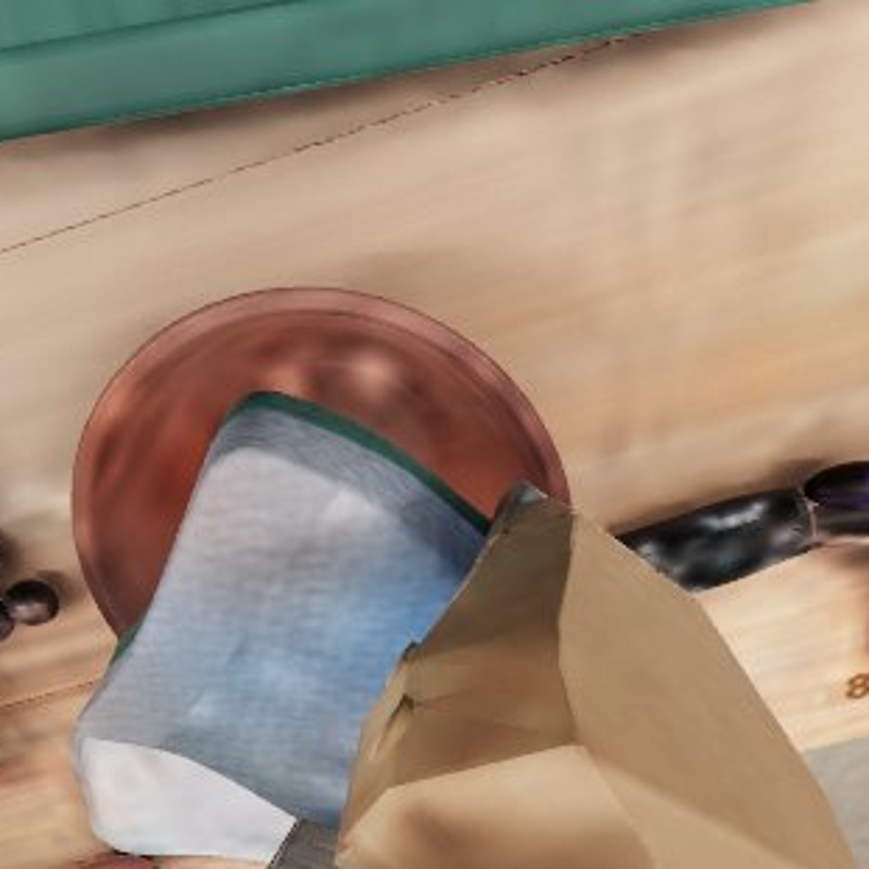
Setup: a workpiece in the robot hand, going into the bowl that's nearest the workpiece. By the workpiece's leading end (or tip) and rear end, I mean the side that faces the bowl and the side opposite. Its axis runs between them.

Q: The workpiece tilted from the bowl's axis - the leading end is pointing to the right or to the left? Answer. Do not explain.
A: left
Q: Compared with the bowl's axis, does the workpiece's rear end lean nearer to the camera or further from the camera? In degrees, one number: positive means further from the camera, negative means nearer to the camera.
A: +1.0
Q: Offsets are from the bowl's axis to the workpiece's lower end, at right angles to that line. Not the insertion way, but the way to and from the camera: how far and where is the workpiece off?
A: 19.3 mm too close to the camera
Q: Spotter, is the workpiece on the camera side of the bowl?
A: Yes
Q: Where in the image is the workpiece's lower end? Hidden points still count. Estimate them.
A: (438, 646)
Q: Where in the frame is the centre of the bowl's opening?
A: (330, 565)
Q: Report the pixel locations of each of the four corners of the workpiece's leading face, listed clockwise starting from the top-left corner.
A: (255, 359), (736, 645), (550, 825), (113, 647)
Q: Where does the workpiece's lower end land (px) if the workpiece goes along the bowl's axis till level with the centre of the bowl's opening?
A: (427, 511)
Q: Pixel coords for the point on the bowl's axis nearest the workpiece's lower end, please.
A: (310, 711)
